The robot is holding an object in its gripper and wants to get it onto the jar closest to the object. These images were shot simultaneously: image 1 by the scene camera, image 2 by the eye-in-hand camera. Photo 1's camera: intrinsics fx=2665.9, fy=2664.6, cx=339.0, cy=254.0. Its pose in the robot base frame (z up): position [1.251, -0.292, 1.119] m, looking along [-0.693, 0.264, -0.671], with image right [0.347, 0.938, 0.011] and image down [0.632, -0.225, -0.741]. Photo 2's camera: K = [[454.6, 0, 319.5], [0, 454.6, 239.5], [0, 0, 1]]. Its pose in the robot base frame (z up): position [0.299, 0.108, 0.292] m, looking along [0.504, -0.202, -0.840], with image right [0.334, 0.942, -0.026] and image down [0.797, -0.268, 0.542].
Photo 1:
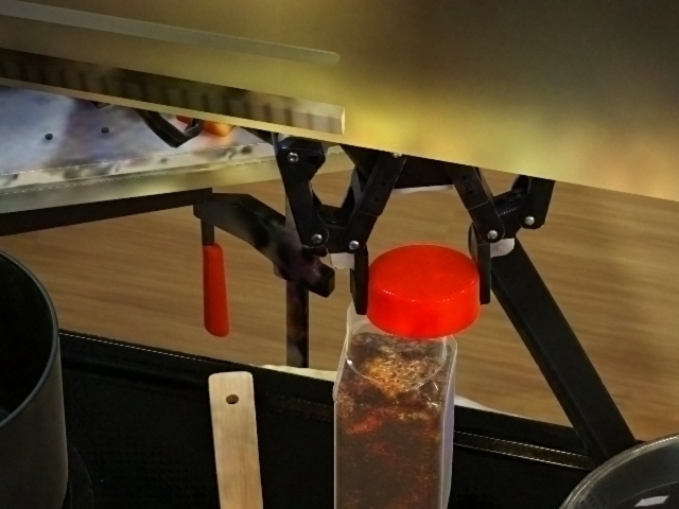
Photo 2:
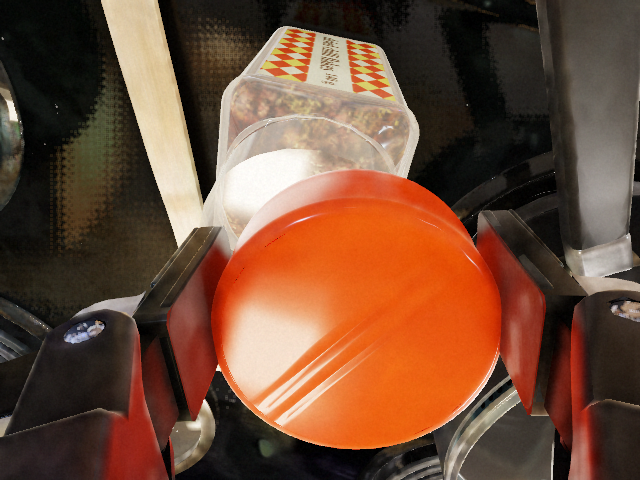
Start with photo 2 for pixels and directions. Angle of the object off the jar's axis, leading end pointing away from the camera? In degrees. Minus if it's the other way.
11
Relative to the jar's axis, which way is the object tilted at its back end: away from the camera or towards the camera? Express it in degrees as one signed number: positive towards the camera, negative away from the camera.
11
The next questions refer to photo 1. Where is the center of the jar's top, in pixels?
(397, 316)
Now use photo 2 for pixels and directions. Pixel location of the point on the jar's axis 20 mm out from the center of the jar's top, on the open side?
(296, 299)
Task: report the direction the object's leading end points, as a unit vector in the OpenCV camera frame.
[0.05, -0.36, 0.93]
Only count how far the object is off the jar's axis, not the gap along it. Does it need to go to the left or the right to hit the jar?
left
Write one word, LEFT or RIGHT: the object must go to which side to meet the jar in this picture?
LEFT
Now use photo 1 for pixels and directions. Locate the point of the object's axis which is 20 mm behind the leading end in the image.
(422, 274)
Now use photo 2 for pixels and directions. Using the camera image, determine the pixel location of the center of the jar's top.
(301, 246)
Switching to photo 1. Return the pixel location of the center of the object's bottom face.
(422, 308)
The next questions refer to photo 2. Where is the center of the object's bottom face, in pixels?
(352, 289)
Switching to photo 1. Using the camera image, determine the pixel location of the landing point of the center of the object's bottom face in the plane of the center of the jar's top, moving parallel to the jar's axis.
(422, 323)
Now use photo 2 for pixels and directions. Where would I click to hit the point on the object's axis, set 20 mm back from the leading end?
(354, 337)
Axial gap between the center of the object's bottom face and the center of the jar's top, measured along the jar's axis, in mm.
10 mm
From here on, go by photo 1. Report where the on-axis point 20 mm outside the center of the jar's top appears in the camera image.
(398, 287)
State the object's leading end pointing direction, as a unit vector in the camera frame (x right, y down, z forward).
[0.02, 0.86, 0.51]
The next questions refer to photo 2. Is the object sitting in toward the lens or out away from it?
out
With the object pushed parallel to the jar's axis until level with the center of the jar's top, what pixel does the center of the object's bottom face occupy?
(351, 263)
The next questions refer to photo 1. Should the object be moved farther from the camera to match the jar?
Yes
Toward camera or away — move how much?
4 mm away from the camera.
